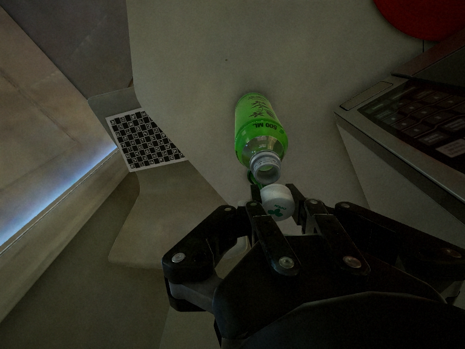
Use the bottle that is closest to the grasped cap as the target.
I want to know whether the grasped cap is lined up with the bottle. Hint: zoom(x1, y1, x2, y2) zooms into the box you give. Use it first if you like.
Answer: zoom(230, 130, 330, 230)
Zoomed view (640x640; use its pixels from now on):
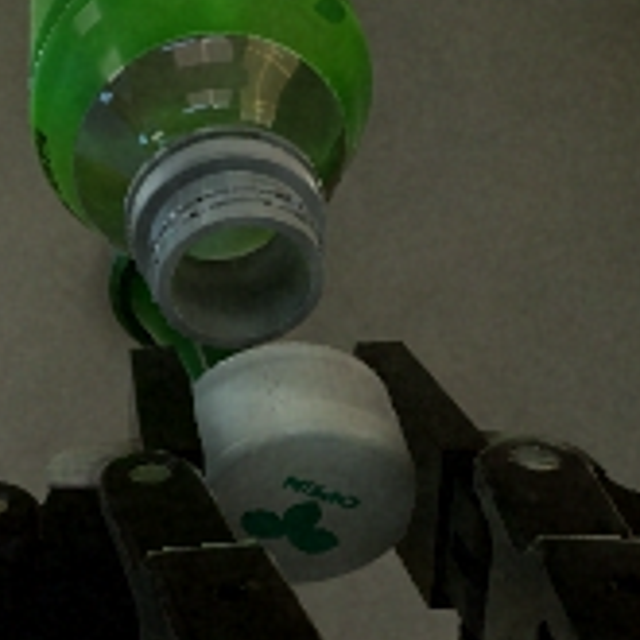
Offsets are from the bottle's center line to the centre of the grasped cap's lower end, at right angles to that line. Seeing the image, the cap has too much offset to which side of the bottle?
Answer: The right
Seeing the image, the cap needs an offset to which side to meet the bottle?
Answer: The left
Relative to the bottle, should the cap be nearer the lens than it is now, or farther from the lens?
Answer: Nearer
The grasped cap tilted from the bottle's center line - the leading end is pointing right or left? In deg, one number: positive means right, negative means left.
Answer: 0
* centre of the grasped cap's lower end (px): (280, 421)
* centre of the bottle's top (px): (240, 285)
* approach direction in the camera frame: [0.02, -0.59, 0.80]
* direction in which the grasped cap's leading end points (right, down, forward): [0.02, -0.59, 0.81]
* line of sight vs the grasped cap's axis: 44°
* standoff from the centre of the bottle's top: 21.0 mm
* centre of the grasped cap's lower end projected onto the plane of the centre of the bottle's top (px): (257, 326)
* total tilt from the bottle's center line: 0°
